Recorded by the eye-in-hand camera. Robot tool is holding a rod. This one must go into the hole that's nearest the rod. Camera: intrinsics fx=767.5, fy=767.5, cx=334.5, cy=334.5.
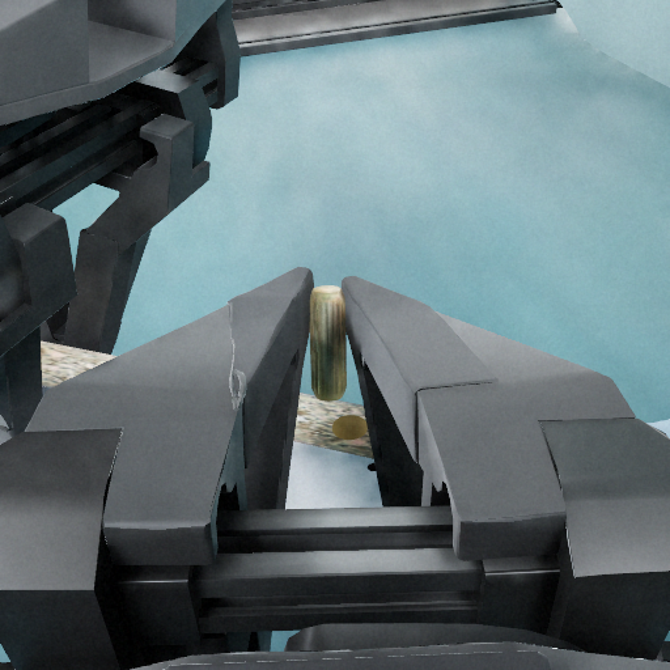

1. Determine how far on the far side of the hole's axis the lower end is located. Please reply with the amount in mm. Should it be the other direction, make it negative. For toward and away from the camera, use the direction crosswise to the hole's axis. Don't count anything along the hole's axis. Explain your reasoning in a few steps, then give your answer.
Lower end at (329, 396), hole at (349, 427)
Gap along the axis ≈ 7.1 mm
Pushed straight in, it lands at (331, 420)
Its miss has a component of 8.6 px away from the camera
Scale that way ≈ 3.03 px/mm
Offset = 8.6 / 3.03 = 2.8 mm
So: 2.8

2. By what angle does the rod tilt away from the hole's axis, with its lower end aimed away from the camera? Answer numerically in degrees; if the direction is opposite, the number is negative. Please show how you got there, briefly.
Lower end at (329, 396)
20 mm back along its center line: (327, 310)
If it were straight, that would be at (322, 322)
The difference has a component of 16.2 px away from the camera
At about 2.72 px/mm, that's 16.2 / 2.72 = 6.0 mm
Its upper end leans asin(6.0 / 20) = 17° that way, so its lower end points towards the camera
So: -17

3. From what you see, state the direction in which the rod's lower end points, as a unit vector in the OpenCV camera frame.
[0.02, 0.95, 0.32]

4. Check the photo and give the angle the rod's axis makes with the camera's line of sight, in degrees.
67

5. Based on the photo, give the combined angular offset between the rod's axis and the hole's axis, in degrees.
18
